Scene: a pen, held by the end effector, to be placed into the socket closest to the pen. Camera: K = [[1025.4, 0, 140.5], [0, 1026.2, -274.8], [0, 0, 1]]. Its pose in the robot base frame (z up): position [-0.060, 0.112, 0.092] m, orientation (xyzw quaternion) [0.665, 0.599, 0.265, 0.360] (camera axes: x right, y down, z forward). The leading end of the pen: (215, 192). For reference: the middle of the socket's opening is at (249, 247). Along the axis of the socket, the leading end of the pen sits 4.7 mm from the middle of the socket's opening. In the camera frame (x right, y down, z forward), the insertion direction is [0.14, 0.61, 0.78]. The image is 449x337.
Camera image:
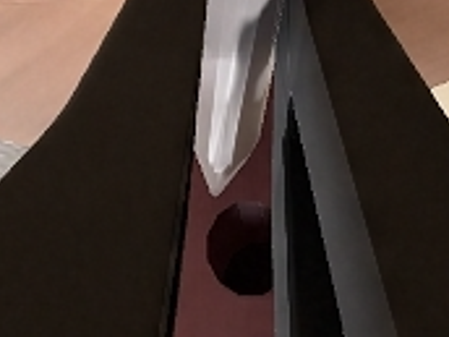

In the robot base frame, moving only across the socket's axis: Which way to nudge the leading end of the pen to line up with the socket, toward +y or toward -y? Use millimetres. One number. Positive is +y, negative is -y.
3.9

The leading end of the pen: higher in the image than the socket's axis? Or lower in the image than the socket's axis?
Higher

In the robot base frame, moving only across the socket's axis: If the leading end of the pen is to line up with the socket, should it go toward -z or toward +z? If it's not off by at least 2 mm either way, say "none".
+z

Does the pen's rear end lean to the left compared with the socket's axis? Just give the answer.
No

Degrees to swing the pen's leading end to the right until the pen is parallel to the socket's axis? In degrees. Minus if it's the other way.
9

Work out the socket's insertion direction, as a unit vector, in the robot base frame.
[1.00, 0.00, 0.00]

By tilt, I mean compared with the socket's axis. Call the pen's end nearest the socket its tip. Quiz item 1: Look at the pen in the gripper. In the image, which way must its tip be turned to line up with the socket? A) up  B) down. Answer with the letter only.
A

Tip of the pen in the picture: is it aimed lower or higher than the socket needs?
lower

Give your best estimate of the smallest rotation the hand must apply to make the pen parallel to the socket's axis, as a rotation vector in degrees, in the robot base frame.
[0, 11, 8]

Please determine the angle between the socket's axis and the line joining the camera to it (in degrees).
11 deg

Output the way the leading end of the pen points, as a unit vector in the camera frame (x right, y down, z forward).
[-0.01, 0.75, 0.66]

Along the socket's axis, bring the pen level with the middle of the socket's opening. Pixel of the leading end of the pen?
(218, 201)

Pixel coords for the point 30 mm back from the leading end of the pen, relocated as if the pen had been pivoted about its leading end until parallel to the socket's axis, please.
(188, 116)
